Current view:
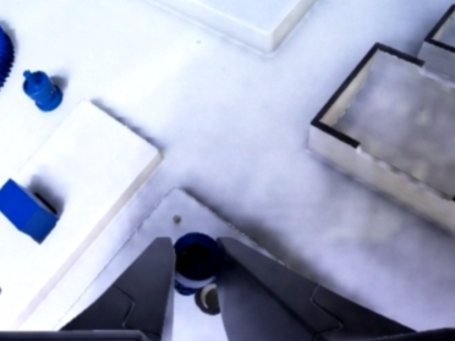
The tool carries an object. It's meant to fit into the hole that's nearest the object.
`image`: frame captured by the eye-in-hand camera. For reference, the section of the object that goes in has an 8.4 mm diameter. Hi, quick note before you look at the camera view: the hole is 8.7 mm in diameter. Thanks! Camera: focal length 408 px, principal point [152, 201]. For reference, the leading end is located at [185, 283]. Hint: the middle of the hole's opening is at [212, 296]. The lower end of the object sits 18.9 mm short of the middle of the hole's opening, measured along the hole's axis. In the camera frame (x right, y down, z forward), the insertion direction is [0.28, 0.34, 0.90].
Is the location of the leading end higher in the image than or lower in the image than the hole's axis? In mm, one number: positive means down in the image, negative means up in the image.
-2
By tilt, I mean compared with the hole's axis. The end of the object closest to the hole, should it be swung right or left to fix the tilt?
It should be swung right.
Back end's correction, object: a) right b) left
b
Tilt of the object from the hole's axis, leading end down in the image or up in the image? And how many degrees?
down, 3.1°
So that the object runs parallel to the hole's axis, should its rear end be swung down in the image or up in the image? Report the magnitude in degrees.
down, 3.1°
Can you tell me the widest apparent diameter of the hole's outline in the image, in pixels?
26 px
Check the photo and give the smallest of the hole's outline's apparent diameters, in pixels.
25 px
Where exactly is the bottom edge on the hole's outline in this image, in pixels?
[213, 309]
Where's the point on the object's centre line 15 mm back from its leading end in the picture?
[190, 271]
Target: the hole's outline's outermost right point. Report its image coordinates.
[225, 295]
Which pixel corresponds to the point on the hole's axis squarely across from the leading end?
[203, 288]
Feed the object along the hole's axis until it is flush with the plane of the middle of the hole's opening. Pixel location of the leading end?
[196, 291]
